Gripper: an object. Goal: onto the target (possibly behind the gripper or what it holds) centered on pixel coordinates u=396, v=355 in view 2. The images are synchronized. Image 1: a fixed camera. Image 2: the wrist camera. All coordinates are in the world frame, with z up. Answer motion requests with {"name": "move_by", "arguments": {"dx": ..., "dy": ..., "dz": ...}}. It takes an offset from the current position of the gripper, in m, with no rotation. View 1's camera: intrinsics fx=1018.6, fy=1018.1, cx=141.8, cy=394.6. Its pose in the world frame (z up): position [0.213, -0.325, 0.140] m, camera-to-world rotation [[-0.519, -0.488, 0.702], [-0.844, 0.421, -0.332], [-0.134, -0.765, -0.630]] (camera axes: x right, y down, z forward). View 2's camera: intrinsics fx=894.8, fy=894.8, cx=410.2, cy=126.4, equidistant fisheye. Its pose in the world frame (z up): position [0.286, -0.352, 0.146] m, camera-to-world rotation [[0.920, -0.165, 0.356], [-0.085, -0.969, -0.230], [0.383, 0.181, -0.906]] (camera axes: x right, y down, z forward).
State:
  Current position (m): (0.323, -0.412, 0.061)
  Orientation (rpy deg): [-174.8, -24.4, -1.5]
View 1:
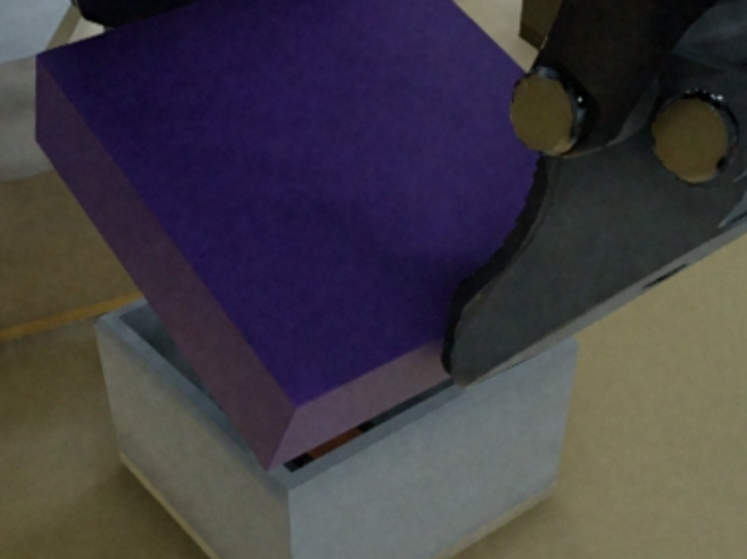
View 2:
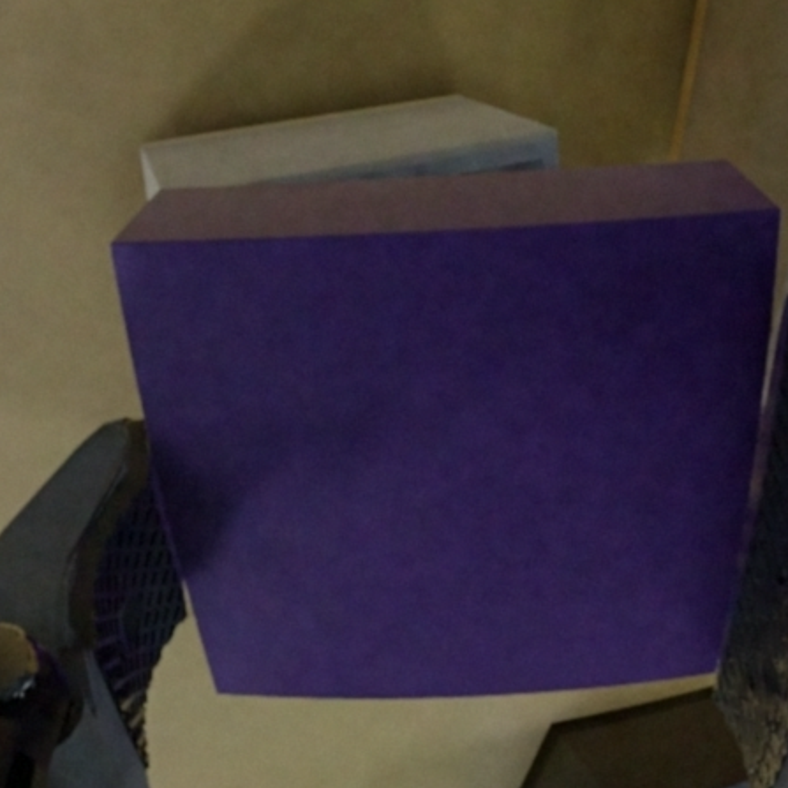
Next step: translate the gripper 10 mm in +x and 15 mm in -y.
{"name": "move_by", "arguments": {"dx": 0.010, "dy": -0.015, "dz": 0.000}}
